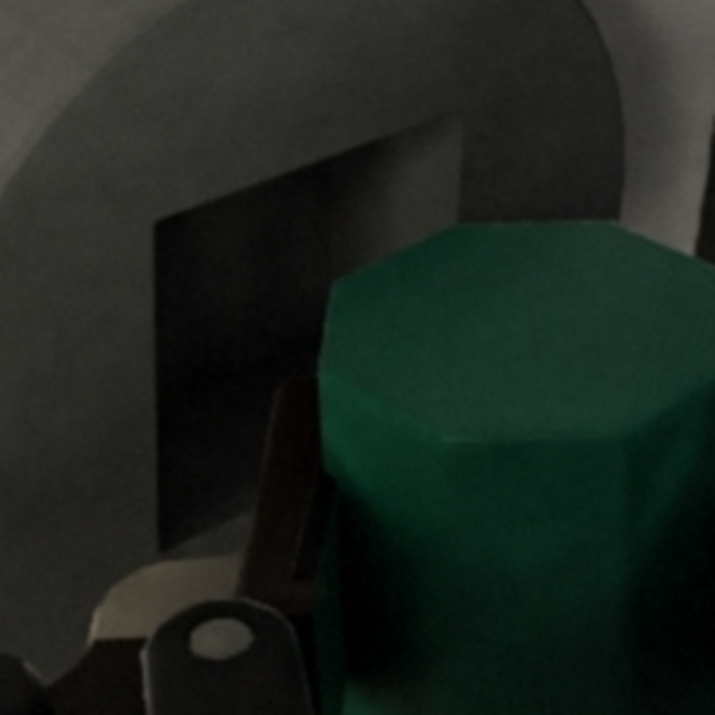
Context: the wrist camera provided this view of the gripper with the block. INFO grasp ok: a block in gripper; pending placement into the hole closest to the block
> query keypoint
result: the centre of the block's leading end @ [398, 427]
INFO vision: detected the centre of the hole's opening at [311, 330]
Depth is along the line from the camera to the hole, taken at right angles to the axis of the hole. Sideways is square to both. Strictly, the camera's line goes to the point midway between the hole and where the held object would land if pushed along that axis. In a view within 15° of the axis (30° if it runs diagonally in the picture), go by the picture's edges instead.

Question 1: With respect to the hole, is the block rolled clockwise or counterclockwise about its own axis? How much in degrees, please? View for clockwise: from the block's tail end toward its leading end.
1° counterclockwise
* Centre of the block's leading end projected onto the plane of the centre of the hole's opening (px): [280, 334]

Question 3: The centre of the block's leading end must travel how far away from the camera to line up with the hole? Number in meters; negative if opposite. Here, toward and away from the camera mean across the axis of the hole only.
+0.004

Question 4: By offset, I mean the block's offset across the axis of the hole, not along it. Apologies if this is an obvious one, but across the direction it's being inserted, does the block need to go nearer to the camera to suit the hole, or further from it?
further

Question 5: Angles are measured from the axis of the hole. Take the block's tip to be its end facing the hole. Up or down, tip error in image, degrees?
Down 7°

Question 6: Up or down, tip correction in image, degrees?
Up 7°
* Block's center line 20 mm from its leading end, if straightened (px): [533, 532]

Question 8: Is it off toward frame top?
No

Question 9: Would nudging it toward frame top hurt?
No
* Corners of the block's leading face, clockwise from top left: [315, 284], [461, 217], [470, 551], [337, 630]
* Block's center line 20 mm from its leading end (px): [544, 508]
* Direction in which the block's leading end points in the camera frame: [-0.71, -0.32, 0.62]
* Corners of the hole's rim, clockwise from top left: [150, 219], [464, 107], [444, 421], [158, 554]
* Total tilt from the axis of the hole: 7°
